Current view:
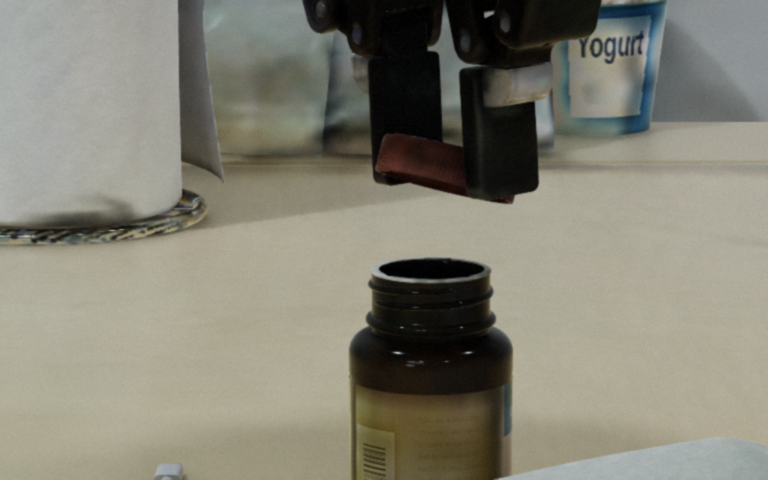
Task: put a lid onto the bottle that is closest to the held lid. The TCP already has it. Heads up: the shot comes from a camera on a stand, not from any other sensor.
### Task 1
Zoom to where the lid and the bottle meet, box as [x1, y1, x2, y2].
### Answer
[320, 70, 580, 330]
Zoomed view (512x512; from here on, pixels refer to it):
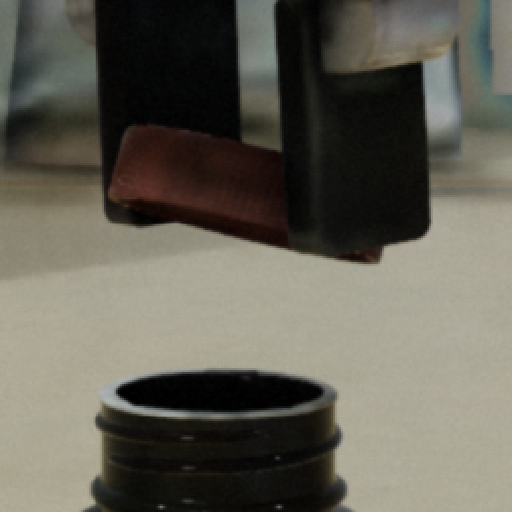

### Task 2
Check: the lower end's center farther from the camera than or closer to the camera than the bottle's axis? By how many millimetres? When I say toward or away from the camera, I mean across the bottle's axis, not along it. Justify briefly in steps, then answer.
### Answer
Lower end at (243, 230), bottle at (218, 391)
Gap along the axis ≈ 23.0 mm
Pushed straight on, it lands at (243, 383)
Its miss has a component of 7.4 px farther from the camera
Scale that way ≈ 1.33 px/mm
Offset = 7.4 / 1.33 = 5.6 mm
=> farther, 5.6 mm

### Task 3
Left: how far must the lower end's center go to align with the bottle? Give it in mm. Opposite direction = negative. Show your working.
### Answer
Lower end at (243, 230), bottle at (218, 391)
Gap along the axis ≈ 23.0 mm
Pushed straight on, it lands at (243, 383)
Its miss has a component of 25.4 px right
Scale that way ≈ 6.81 px/mm
Offset = 25.4 / 6.81 = 3.7 mm
=> 3.7

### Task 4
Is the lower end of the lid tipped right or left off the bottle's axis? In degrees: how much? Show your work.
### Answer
Lower end at (243, 230)
10 mm back along its center line: (259, 164)
If it were straight, that would be at (243, 162)
The difference has a component of 16.1 px right
At about 6.83 px/mm, that's 16.1 / 6.83 = 2.4 mm
Its top leans asin(2.4 / 10) = 14° that way, so its lower end points left
=> left, 14°

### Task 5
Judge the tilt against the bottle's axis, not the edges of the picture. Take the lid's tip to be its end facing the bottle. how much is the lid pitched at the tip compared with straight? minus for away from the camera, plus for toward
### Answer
+14°
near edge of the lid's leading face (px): (252, 221)
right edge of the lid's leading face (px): (379, 263)
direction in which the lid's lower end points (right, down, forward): [-0.24, 0.97, -0.05]
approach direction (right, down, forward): [0.00, 0.98, 0.19]
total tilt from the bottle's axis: 19°
